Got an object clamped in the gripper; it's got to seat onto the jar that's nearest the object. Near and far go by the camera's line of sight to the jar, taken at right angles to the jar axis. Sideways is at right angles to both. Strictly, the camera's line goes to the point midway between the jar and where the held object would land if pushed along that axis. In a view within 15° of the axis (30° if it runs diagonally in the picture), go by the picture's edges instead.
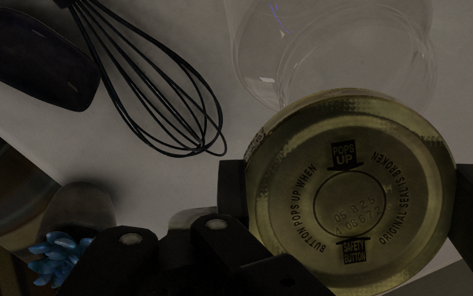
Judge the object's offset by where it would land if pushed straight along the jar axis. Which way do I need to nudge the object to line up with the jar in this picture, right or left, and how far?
Right, 19.9 mm

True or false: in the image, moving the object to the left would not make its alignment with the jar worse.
False

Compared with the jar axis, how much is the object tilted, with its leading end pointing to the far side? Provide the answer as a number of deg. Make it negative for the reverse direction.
+21.9

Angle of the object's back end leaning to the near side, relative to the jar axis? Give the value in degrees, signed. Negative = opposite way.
+21.9

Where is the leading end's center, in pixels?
(341, 191)

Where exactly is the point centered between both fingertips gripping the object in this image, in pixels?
(339, 181)

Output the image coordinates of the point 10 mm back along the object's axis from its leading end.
(348, 204)

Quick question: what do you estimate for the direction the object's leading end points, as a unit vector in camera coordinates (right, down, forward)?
[-0.03, -0.31, 0.95]

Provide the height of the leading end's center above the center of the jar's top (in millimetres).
46.6 mm

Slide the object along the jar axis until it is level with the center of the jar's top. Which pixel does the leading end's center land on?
(307, 105)
